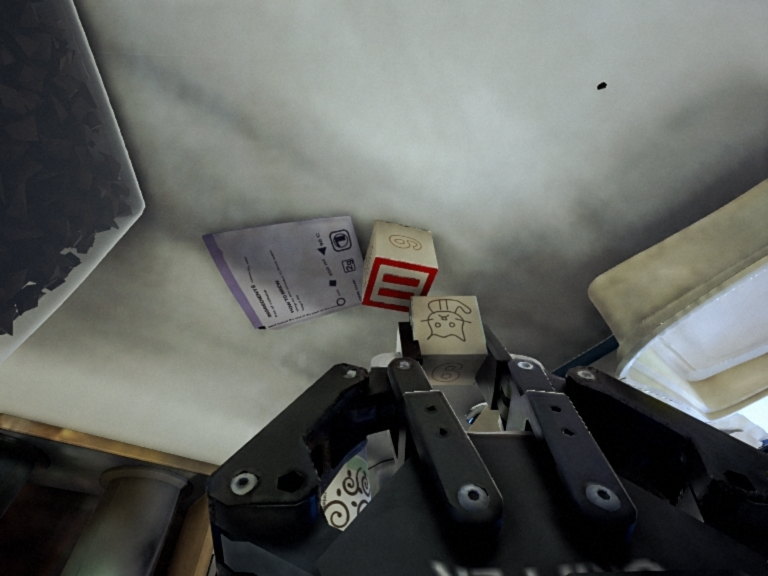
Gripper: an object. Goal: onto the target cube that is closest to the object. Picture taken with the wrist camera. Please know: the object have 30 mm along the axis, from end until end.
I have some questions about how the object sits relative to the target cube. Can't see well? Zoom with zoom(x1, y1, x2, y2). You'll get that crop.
zoom(310, 160, 540, 390)
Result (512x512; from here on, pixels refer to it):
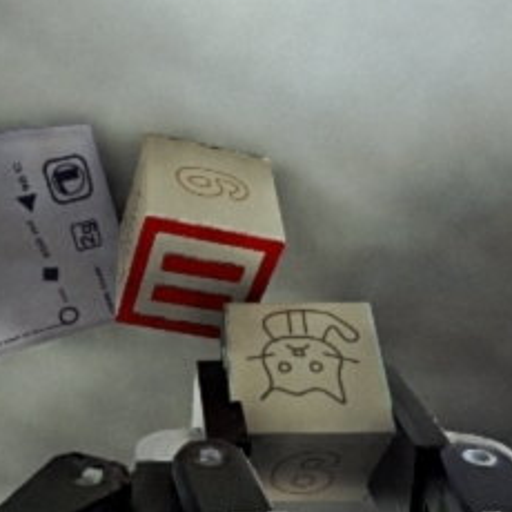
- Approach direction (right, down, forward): [-0.02, -0.66, 0.75]
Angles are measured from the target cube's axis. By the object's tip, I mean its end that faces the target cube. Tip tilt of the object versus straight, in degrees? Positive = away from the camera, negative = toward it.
-9°
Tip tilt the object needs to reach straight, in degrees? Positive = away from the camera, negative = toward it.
+9°
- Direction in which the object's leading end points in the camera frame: [-0.01, -0.77, 0.63]
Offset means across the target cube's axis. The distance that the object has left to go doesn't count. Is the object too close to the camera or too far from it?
Too far
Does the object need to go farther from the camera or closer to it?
Closer to the camera, by 18.0 mm.
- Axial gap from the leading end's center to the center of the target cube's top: 2.6 mm
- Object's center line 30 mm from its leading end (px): (304, 470)
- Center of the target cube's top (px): (197, 285)
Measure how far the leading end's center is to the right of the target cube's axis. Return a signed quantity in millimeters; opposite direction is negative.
17.4
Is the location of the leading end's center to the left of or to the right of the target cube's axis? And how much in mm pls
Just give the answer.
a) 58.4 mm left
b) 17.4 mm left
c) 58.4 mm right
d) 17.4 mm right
d
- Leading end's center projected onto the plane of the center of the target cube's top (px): (286, 335)
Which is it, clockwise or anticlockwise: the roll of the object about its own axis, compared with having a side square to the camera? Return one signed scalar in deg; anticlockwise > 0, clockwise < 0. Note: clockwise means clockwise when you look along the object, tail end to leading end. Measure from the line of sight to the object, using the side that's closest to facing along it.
-11
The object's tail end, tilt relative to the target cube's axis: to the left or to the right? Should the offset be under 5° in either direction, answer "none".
none
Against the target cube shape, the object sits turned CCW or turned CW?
CCW
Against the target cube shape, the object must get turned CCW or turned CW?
CW
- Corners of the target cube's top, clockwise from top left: (144, 215), (288, 242), (242, 345), (113, 324)
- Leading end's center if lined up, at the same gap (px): (197, 293)
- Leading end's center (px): (287, 343)
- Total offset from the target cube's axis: 25.0 mm
